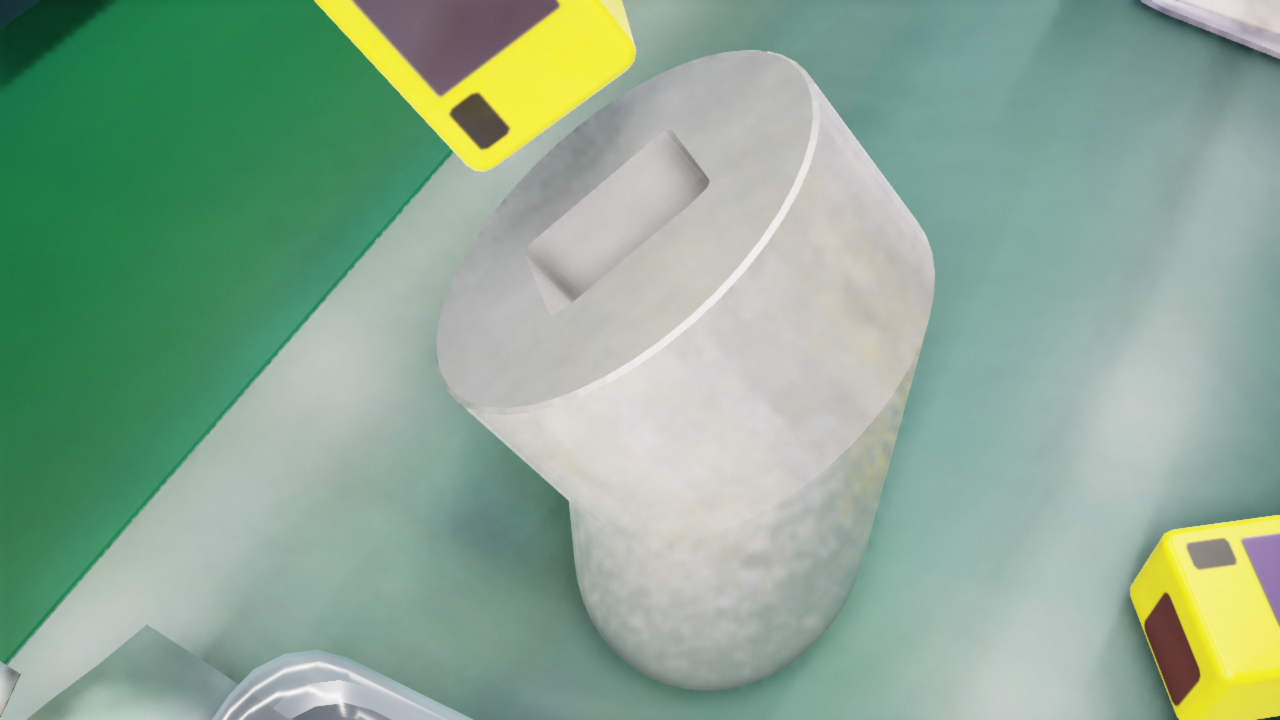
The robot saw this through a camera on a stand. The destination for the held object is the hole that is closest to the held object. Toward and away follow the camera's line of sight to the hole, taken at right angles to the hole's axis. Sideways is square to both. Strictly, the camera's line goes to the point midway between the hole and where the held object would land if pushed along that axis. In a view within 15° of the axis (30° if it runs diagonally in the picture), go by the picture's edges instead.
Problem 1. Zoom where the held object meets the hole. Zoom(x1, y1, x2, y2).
zoom(320, 0, 900, 580)
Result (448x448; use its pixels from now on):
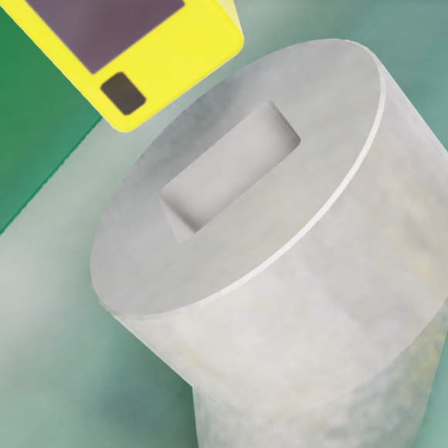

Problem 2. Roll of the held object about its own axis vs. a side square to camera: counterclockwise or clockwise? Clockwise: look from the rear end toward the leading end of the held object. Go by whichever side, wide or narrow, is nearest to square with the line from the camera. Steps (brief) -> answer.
Across its leading end, its midline runs from (122, 113) to (243, 24)
Square to the camera, that would run from (124, 119) to (240, 19)
So it's rolled about 12° clockwise
Answer: Clockwise

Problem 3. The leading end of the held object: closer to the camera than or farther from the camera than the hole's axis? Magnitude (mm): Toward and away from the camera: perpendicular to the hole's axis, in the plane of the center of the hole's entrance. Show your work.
Leading end at (182, 69), hole at (226, 169)
Gap along the axis ≈ 17.6 mm
Pushed straight in, it lands at (244, 141)
Its miss has a component of 8.2 px farther from the camera
Scale that way ≈ 2.61 px/mm
Offset = 8.2 / 2.61 = 3.1 mm
Answer: 3.1 mm farther

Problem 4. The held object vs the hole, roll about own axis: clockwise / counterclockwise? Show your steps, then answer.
Across its leading end, its midline runs from (122, 113) to (243, 24)
Matched to the hole, that would run from (123, 118) to (241, 20)
So it's rolled about 9° clockwise
Answer: Clockwise

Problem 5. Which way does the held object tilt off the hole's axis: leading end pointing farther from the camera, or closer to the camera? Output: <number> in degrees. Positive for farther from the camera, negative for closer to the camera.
-1

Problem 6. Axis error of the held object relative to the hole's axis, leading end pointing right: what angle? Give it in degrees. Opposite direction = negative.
-1

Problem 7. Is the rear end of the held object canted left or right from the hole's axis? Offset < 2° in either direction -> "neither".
neither

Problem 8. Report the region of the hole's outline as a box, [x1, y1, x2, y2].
[156, 97, 304, 246]

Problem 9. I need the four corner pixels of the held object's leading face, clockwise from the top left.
(121, 88), (236, 2), (250, 48), (124, 140)

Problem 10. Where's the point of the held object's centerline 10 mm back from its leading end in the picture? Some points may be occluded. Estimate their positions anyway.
(143, 24)

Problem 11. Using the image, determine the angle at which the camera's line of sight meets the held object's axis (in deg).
69

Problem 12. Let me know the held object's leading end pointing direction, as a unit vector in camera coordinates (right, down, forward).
[0.58, 0.63, 0.52]
